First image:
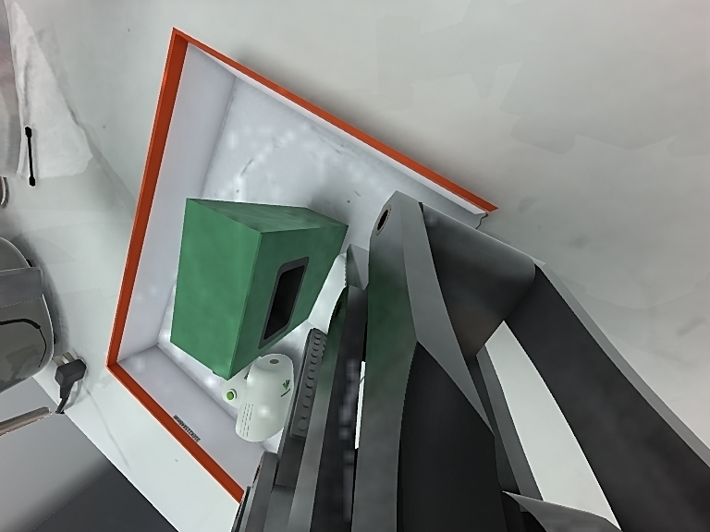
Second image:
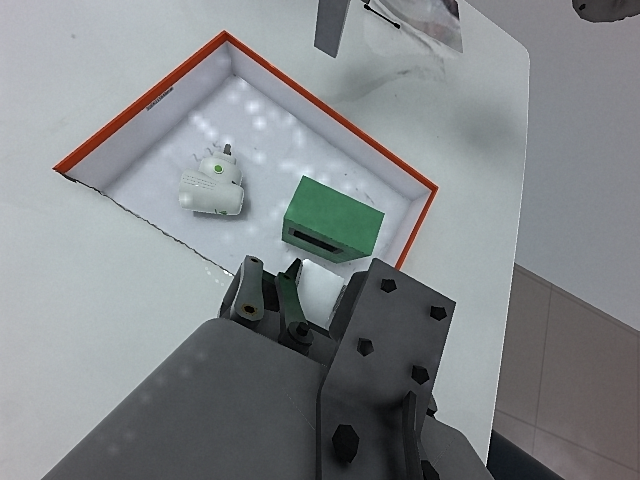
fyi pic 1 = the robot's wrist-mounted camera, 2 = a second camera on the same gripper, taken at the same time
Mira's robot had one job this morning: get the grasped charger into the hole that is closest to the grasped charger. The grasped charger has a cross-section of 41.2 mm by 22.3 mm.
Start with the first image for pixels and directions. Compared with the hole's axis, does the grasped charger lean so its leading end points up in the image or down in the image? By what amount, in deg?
6 deg up
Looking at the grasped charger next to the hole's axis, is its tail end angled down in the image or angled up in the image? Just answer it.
down
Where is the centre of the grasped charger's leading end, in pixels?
(330, 285)
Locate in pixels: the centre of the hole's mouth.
(284, 301)
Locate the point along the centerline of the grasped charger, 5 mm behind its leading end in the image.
(337, 289)
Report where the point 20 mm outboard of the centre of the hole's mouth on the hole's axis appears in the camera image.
(315, 318)
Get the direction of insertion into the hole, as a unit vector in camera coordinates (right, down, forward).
[-0.89, -0.40, 0.23]
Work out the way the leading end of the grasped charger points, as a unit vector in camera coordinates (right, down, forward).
[-0.84, -0.49, 0.22]
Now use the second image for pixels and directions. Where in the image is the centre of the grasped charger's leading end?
(323, 269)
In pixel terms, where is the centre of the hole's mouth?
(314, 241)
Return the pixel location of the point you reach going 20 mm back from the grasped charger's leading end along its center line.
(314, 289)
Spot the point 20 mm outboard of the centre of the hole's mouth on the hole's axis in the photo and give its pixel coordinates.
(306, 261)
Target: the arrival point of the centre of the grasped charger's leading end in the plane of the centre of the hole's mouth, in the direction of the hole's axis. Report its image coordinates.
(331, 250)
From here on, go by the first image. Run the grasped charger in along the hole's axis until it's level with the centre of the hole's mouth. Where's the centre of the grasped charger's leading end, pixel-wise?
(299, 270)
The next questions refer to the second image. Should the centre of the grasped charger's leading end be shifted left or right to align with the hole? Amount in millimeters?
17.3 mm left
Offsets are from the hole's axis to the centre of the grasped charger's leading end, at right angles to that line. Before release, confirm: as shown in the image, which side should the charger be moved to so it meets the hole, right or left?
Left
